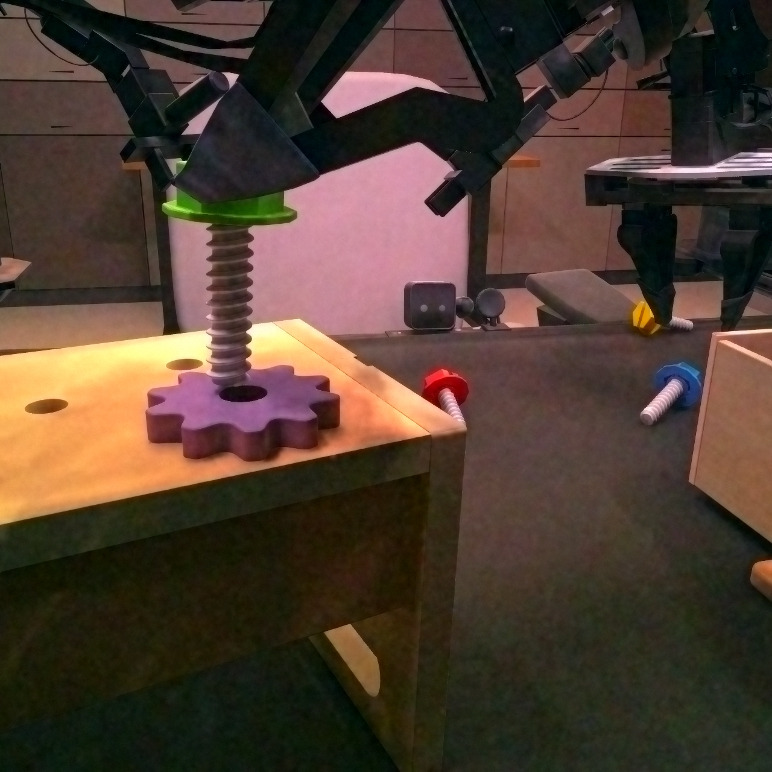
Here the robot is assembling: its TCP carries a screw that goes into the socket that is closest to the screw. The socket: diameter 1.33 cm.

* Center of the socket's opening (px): (243, 393)
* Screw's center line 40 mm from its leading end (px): (232, 239)
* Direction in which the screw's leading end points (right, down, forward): [-0.08, 0.94, 0.33]
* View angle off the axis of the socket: 69°
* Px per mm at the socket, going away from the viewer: 1.3
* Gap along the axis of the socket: 2.5 mm
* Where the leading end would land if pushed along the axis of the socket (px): (231, 389)
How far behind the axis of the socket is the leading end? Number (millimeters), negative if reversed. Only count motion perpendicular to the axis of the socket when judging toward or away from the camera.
3.7
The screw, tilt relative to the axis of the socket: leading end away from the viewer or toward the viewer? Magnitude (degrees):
Toward, 1°
